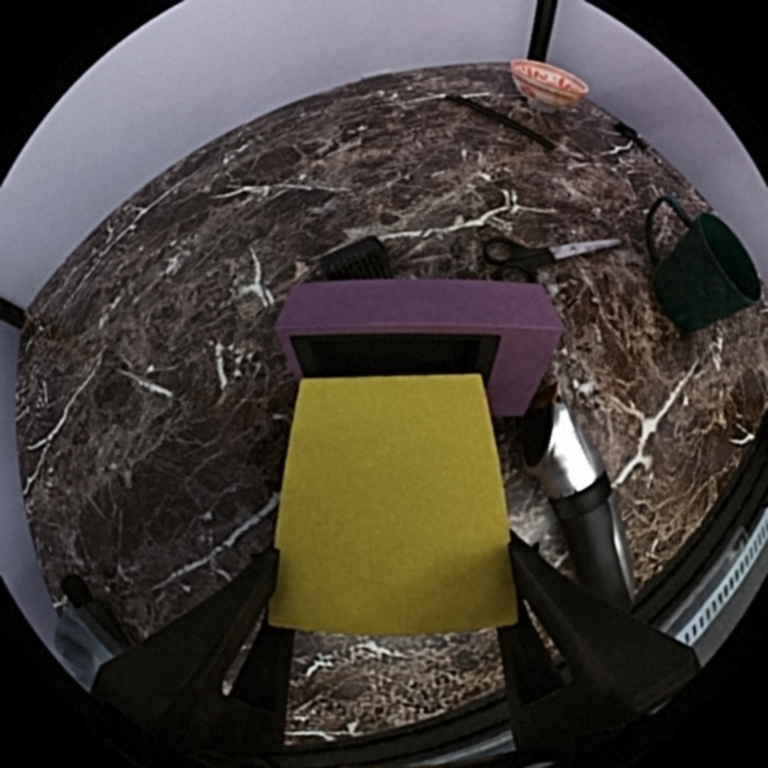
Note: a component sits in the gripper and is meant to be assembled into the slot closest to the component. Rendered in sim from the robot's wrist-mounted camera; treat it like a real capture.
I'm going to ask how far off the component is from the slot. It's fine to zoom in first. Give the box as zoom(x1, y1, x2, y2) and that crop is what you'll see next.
zoom(160, 320, 590, 750)
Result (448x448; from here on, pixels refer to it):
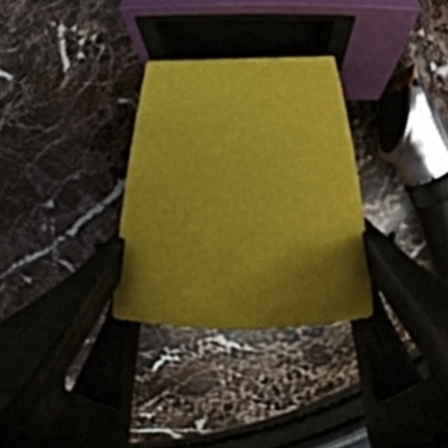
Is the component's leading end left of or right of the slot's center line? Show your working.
Leading end at (241,78), slot at (244,44)
Gap along the axis ≈ 14.5 mm
Pushed straight in, it lands at (242,50)
Its miss has a component of 1.7 px left
Scale that way ≈ 2.44 px/mm
Offset = 1.7 / 2.44 = 0.7 mm
Answer: left
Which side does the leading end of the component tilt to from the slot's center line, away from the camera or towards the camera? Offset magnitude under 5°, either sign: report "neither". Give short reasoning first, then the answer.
Leading end at (241,78)
50 mm back along its center line: (242,208)
If it were straight, that would be at (233,207)
The difference has a component of 0.4 px away from the camera
At about 0.74 px/mm, that's 0.4 / 0.74 = 0.5 mm
Its rear end leans asin(0.5 / 50) = 1° that way, so its leading end points towards the camera
Answer: neither
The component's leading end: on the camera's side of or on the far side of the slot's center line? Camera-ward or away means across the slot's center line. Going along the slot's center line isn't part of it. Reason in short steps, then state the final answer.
Leading end at (241,78), slot at (244,44)
Gap along the axis ≈ 14.5 mm
Pushed straight in, it lands at (242,50)
Its miss has a component of 5.7 px away from the camera
Scale that way ≈ 1.63 px/mm
Offset = 5.7 / 1.63 = 3.5 mm
Answer: far side
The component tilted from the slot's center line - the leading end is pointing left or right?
left
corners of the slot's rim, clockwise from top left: (154,21), (335,20), (324,66), (168,65)
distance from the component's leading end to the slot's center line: 3.6 mm
